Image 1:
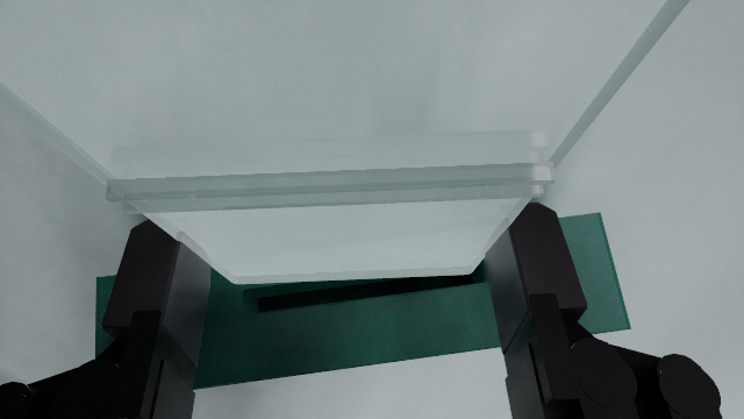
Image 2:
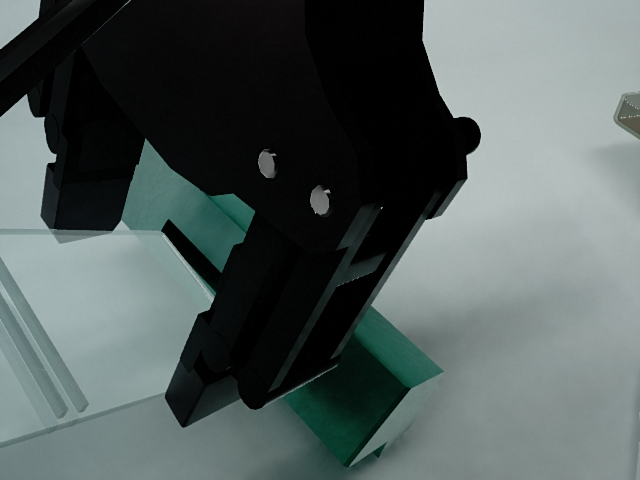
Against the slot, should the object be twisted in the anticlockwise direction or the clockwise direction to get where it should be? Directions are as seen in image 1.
anticlockwise

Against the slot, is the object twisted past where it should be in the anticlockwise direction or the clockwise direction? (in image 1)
clockwise

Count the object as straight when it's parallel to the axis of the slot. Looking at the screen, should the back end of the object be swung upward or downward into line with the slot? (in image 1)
downward

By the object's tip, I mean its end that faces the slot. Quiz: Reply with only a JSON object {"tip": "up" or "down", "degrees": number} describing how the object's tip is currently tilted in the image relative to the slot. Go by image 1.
{"tip": "down", "degrees": 3}

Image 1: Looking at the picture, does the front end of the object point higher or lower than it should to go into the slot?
lower

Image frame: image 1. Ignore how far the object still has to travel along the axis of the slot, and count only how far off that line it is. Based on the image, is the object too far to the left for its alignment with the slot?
Yes

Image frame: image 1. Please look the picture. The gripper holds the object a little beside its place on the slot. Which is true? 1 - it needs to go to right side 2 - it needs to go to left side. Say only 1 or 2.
1

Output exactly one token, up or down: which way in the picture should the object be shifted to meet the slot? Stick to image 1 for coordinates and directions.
down

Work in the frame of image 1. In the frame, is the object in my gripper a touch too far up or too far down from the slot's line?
up

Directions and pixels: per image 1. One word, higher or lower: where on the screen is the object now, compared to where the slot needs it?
higher
